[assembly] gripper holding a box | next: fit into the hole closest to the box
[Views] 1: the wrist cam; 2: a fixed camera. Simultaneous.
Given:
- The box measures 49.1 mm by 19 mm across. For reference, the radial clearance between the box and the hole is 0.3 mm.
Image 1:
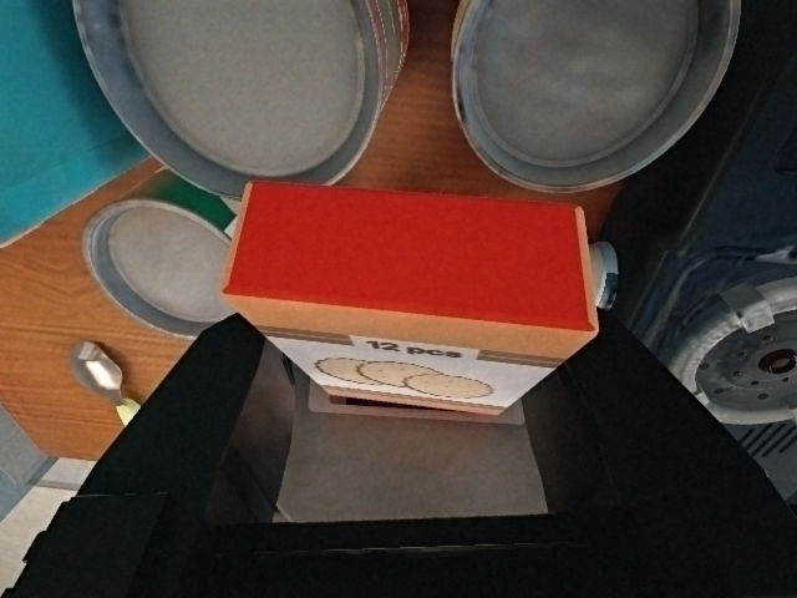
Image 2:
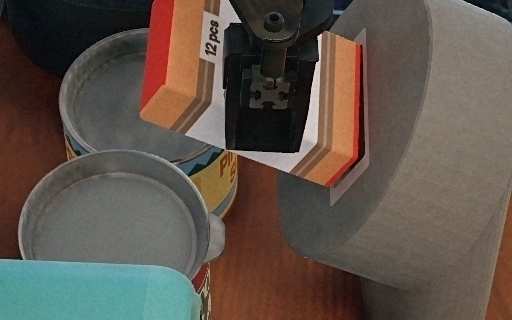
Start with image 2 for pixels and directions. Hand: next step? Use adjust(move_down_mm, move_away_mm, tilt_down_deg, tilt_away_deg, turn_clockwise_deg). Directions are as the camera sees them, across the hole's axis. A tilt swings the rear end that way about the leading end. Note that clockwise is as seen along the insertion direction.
adjust(-0.4, -0.2, 0, 0, -4)
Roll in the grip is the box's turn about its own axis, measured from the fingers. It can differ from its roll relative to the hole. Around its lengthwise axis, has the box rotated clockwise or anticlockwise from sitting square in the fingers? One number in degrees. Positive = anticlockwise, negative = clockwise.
-9
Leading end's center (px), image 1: (413, 371)
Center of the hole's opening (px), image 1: (414, 374)
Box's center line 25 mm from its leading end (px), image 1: (411, 347)
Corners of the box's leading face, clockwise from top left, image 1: (337, 331), (500, 349), (498, 416), (324, 394)
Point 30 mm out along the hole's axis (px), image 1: (411, 342)
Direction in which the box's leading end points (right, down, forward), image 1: [0.05, 0.39, 0.92]
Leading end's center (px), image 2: (345, 115)
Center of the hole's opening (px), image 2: (348, 115)
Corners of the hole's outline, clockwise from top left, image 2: (362, 43), (365, 157), (333, 189), (332, 75)
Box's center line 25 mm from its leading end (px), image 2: (281, 90)
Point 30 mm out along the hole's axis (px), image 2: (270, 86)
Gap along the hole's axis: 0.0007 m
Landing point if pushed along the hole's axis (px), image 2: (347, 116)
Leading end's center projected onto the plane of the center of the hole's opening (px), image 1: (413, 372)
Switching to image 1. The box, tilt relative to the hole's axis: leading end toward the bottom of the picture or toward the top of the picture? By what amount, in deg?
0 degrees
